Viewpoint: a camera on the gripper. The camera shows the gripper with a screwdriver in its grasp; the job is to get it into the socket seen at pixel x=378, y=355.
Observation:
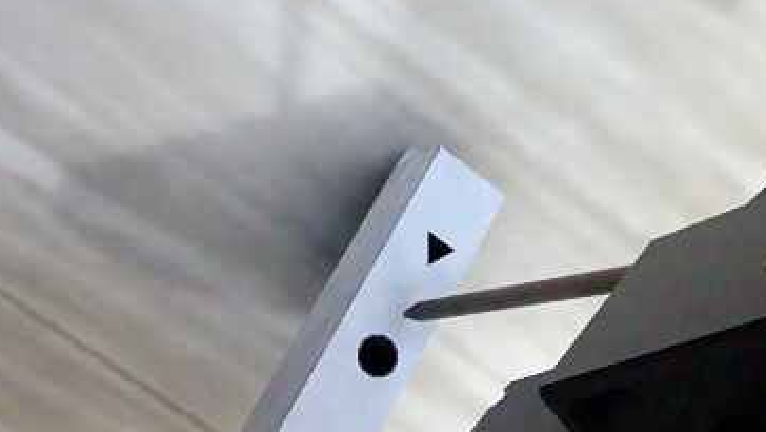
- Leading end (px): [405, 314]
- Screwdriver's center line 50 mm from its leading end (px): [507, 297]
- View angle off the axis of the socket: 27°
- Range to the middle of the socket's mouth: 35.5 cm
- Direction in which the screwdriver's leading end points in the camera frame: [-0.63, 0.09, 0.77]
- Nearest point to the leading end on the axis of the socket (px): [380, 355]
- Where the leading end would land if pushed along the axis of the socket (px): [402, 314]
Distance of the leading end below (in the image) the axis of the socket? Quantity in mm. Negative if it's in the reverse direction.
-8.0
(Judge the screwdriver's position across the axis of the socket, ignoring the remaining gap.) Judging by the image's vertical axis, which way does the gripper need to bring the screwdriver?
Down
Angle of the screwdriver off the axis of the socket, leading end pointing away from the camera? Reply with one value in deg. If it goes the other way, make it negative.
3
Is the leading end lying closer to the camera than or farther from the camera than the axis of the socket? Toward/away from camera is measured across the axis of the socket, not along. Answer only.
Farther
